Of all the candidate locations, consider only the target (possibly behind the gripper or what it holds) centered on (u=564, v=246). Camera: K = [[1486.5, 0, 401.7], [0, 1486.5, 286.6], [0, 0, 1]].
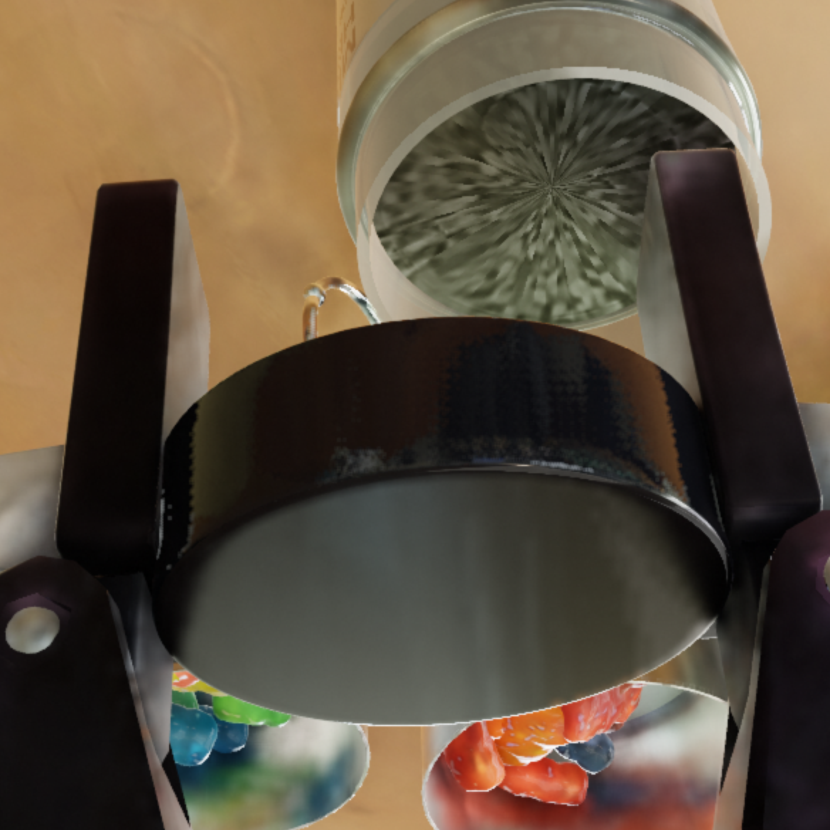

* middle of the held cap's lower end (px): [432, 477]
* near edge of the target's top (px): [547, 68]
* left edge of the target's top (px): [358, 274]
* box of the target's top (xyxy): [356, 67, 771, 396]
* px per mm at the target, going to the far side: 8.1
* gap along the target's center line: 28.9 mm
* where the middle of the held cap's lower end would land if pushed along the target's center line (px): [416, 258]
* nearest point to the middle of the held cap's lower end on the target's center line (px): [608, 463]
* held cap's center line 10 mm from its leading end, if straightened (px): [439, 573]
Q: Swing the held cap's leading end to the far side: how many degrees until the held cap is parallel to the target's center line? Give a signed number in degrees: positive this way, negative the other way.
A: 13
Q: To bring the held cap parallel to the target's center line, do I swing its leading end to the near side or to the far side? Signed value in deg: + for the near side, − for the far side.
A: -13
